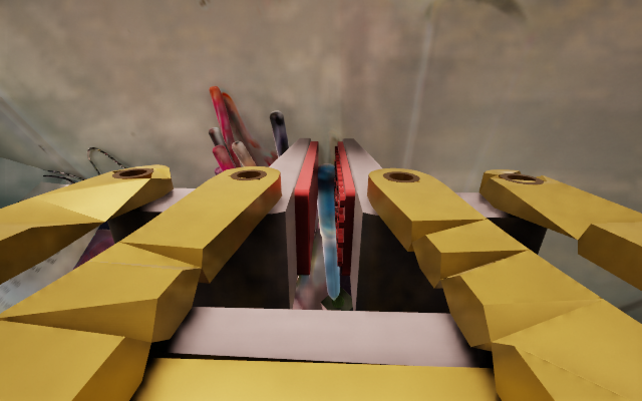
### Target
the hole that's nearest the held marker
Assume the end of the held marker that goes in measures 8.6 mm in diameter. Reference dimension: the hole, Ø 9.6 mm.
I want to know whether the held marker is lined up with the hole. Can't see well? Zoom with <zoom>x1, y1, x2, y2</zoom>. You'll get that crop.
<zoom>290, 230, 400, 340</zoom>
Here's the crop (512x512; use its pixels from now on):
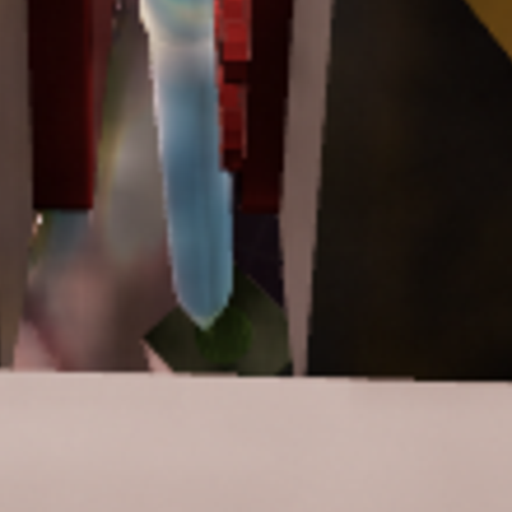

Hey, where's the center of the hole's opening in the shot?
(223, 333)

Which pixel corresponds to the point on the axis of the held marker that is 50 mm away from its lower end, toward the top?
(196, 175)

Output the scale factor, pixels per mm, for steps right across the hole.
6.1

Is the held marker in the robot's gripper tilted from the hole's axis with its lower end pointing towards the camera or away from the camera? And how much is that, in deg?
Away, 1.2 degrees

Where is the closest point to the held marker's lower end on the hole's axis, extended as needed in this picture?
(220, 321)

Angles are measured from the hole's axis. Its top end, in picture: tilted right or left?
right

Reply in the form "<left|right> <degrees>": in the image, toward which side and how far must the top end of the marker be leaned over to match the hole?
left 3.6

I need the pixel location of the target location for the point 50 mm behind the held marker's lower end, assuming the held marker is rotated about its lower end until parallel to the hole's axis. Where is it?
(171, 173)

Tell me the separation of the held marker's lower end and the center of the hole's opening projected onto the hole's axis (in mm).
5 mm

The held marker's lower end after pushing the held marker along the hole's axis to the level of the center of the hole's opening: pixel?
(207, 336)

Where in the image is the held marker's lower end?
(204, 324)

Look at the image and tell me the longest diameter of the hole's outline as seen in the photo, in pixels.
60 px

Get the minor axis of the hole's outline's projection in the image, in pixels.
58 px

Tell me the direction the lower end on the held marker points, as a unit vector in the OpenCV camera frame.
[0.06, 0.66, 0.75]
